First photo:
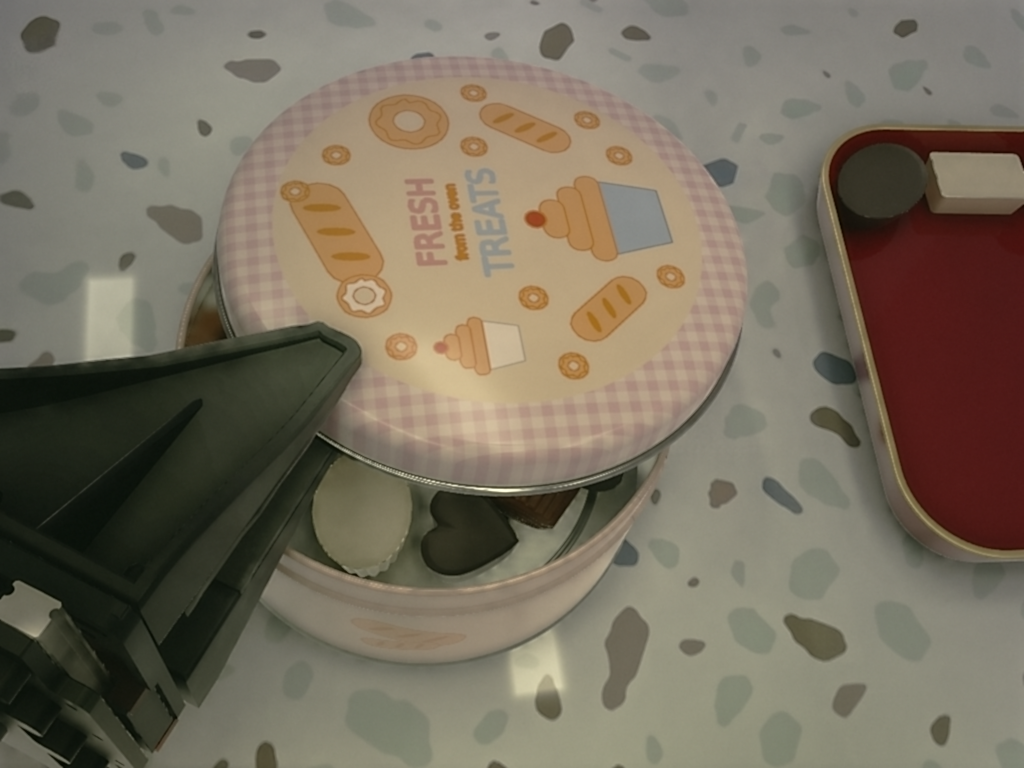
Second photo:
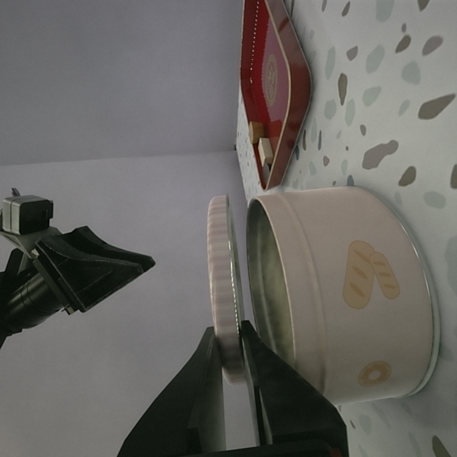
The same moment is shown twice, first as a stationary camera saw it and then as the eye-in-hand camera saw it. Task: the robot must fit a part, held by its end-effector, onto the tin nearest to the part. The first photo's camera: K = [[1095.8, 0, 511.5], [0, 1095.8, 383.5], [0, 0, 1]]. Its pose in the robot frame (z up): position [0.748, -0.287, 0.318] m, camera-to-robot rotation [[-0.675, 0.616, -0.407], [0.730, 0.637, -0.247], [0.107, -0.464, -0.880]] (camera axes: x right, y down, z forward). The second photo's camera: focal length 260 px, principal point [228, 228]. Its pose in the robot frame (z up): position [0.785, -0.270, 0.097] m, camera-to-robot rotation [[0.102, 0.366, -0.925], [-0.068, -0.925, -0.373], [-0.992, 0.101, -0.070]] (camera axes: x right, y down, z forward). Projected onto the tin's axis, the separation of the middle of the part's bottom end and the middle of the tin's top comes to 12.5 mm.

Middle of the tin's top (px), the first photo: [434, 349]
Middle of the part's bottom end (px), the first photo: [485, 263]
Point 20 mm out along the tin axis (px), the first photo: [438, 309]
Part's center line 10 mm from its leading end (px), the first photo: [489, 238]
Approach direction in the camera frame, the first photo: [-0.11, 0.46, 0.88]
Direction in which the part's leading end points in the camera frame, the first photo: [-0.14, 0.56, 0.82]
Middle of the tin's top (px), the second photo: [262, 293]
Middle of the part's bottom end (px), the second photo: [239, 282]
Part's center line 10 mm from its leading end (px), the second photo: [227, 284]
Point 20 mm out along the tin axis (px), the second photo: [233, 296]
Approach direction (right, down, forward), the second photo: [0.99, -0.10, 0.07]
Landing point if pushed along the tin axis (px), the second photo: [255, 280]
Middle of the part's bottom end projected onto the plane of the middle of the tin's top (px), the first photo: [481, 289]
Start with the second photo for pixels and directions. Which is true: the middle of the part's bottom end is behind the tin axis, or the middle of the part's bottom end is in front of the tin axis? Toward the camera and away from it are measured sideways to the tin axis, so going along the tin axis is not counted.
Behind
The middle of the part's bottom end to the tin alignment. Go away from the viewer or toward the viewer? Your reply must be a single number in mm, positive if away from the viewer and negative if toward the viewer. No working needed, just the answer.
-20.9
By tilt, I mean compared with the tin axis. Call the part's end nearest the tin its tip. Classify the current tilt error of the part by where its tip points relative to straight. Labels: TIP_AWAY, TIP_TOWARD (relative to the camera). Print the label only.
TIP_TOWARD
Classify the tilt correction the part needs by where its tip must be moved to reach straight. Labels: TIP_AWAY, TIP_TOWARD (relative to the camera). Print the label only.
TIP_AWAY
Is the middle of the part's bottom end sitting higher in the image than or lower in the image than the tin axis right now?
Higher
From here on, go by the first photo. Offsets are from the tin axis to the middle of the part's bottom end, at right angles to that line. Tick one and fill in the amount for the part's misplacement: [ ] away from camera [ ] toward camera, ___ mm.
Away from camera, 20.4 mm
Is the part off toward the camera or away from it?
away
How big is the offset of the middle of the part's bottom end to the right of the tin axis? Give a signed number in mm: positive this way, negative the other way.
+10.4
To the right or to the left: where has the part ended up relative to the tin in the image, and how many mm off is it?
To the right, 10.4 mm
